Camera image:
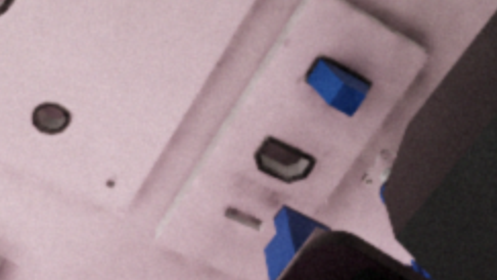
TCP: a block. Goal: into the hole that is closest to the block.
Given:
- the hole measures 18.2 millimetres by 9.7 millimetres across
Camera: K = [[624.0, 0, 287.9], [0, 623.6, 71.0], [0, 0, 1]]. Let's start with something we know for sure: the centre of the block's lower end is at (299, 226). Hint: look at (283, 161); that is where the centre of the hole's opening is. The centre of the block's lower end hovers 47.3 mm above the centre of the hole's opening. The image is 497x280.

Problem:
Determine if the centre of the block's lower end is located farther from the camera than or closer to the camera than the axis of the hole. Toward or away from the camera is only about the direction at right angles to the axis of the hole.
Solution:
closer
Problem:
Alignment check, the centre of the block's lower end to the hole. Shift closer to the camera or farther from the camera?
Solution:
farther
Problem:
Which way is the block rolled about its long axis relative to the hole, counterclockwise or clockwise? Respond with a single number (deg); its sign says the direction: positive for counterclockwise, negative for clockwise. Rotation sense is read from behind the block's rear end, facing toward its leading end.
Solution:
-4
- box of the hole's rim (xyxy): [261, 142, 309, 177]
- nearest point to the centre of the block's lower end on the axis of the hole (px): (304, 241)
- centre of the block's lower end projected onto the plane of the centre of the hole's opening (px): (279, 149)
